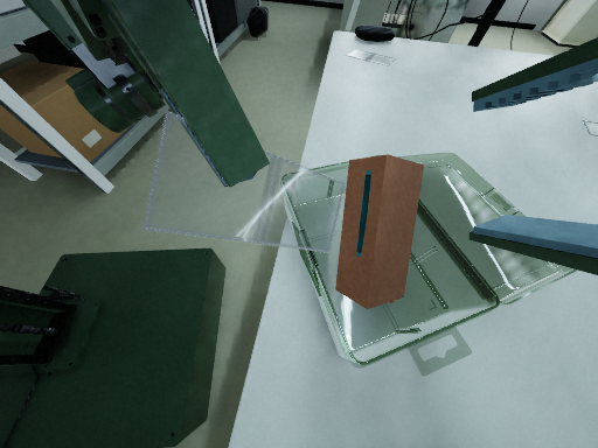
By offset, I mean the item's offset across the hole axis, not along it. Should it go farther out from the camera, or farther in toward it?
Farther in toward the camera, 13.9 mm.
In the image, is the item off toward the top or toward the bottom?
Bottom
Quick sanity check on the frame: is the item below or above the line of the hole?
Below
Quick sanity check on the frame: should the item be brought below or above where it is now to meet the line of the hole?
Above
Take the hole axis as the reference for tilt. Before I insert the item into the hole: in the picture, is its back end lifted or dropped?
Lifted
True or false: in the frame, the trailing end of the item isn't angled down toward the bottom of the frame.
True
